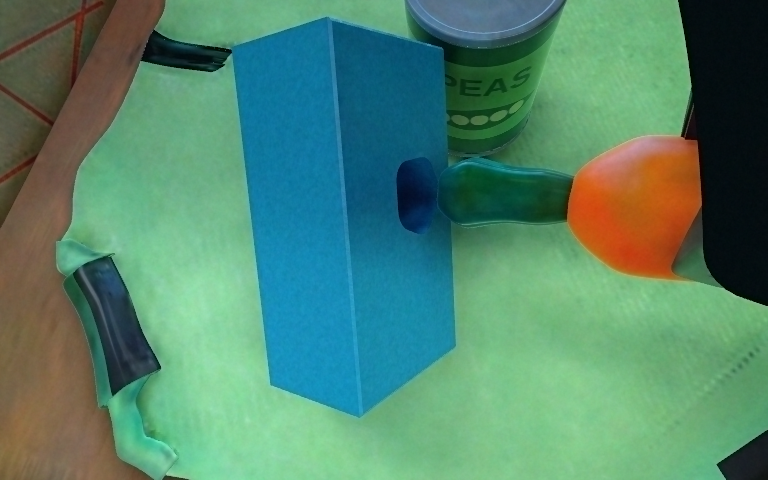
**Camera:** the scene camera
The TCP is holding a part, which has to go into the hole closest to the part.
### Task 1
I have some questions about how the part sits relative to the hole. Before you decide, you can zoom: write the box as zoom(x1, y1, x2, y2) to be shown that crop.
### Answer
zoom(330, 0, 740, 410)
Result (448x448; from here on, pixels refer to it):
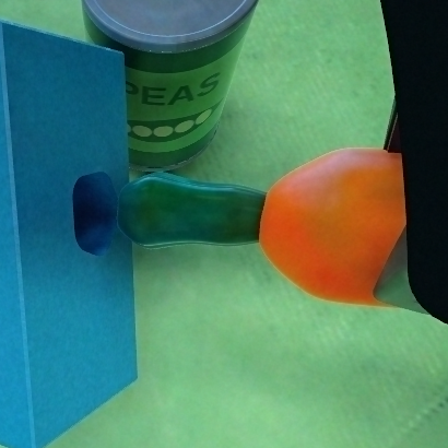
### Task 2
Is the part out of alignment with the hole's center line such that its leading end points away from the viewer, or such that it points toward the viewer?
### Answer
Toward
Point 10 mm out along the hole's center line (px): [137, 212]
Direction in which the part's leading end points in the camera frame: [-0.90, -0.11, 0.43]
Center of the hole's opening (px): [96, 212]
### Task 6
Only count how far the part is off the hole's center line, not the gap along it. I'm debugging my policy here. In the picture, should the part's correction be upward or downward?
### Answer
Downward
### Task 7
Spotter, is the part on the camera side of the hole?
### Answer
No
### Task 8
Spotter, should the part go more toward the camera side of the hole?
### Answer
Yes
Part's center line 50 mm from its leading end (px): [378, 226]
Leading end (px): [122, 208]
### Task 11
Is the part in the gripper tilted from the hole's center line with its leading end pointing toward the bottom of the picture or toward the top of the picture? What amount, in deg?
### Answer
Up, 4°
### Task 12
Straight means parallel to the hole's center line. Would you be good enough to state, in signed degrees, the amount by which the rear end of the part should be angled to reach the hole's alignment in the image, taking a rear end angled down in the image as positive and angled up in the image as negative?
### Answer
-4°
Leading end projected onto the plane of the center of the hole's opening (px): [114, 208]
